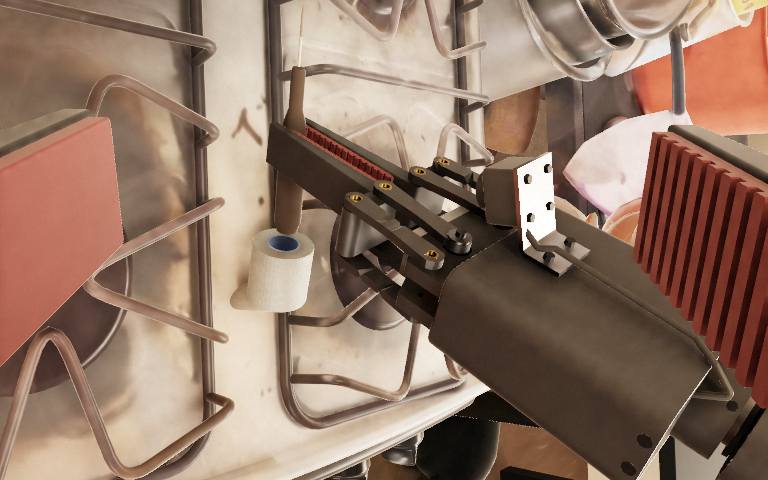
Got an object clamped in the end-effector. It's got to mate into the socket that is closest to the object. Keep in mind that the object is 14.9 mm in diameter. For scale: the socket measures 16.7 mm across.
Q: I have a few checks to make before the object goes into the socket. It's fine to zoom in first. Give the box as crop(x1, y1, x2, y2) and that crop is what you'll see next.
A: crop(230, 160, 340, 270)
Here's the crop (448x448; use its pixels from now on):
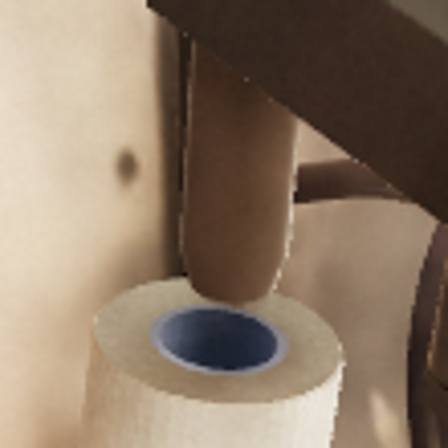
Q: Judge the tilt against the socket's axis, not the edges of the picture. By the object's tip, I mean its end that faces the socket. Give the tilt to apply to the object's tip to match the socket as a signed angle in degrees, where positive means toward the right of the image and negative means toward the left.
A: -3°
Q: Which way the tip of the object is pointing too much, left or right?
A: It points too much to the right.
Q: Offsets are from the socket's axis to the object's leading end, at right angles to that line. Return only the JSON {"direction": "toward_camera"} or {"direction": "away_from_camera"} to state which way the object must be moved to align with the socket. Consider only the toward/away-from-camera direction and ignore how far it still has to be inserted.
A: {"direction": "away_from_camera"}
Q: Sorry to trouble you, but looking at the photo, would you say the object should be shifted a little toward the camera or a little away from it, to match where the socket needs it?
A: away
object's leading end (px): x=231, y=287
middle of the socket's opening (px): x=218, y=339
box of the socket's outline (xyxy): [159, 309, 278, 370]
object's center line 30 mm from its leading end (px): x=245, y=94
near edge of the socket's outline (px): x=214, y=369
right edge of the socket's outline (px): x=278, y=347
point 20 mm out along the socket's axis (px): x=235, y=214
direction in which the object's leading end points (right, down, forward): [-0.13, 0.85, 0.50]
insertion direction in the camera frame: [-0.18, 0.86, 0.47]
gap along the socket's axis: 0.0099 m
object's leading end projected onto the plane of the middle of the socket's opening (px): x=223, y=348
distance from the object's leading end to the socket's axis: 0.0026 m
